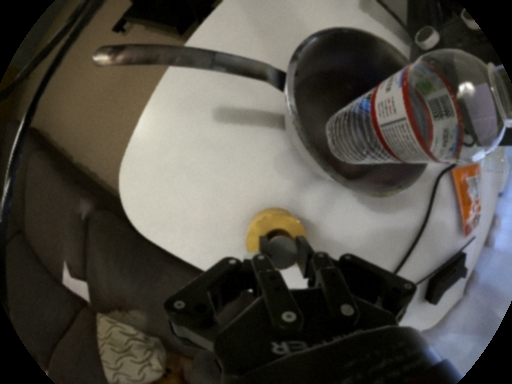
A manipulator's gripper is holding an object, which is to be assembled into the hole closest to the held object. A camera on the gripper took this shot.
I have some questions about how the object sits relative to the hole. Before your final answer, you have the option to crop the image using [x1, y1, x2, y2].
[220, 200, 320, 300]
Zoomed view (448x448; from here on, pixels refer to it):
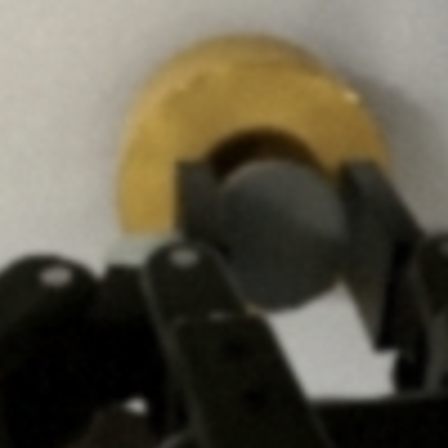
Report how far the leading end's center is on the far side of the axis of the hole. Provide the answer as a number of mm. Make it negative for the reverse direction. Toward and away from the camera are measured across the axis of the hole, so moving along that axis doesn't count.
1.0
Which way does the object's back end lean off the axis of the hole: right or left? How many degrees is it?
right, 6.9 degrees
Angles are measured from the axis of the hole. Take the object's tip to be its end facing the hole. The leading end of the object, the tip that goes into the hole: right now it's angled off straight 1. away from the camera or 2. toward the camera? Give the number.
1
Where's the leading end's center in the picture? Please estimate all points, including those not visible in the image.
(268, 231)
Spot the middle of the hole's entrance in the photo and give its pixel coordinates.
(257, 198)
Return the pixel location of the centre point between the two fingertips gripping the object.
(271, 203)
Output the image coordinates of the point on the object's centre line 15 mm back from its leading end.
(280, 236)
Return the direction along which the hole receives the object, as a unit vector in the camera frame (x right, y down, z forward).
[-0.01, -0.12, 0.99]
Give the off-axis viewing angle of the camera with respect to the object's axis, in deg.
9.5 degrees
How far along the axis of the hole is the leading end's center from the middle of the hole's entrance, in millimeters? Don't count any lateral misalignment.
Can't tell exactly at this size: probably 8 to 29 mm. A closer look would help.
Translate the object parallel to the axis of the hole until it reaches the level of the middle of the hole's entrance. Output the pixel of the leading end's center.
(258, 201)
